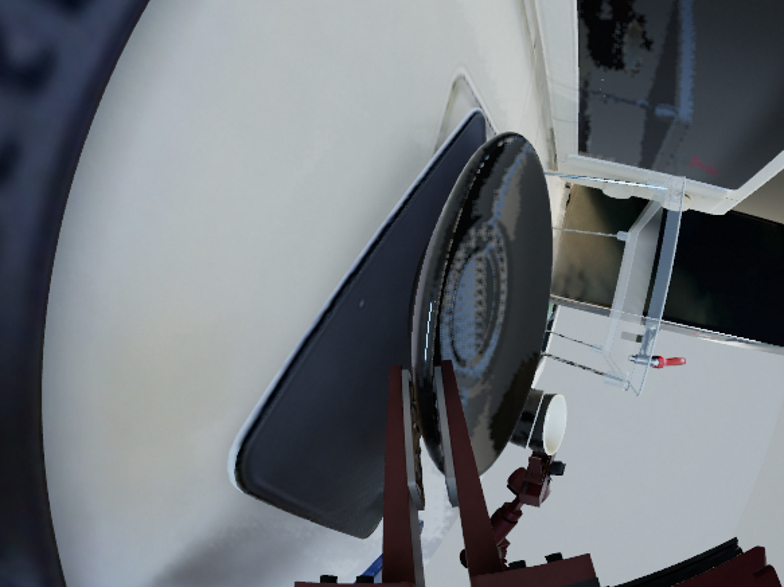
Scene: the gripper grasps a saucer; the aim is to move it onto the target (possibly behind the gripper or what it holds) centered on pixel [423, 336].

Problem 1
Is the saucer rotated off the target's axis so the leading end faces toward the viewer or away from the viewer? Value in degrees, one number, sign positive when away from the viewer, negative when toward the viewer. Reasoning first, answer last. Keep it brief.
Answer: If it were straight, the saucer would be seen about 74° from end-on
It's seen about 66° from end-on
Its back end leans 74 - 66 = 8° toward the viewer, so its leading end points away from the viewer
So: 8
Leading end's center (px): (456, 302)
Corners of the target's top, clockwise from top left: (486, 97), (489, 284), (370, 543), (222, 482)
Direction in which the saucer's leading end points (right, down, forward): [-0.90, -0.08, 0.42]
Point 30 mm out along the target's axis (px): (483, 354)
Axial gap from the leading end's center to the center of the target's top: 11.2 mm
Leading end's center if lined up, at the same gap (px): (445, 343)
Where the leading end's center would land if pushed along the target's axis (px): (434, 296)
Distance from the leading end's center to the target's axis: 19.6 mm
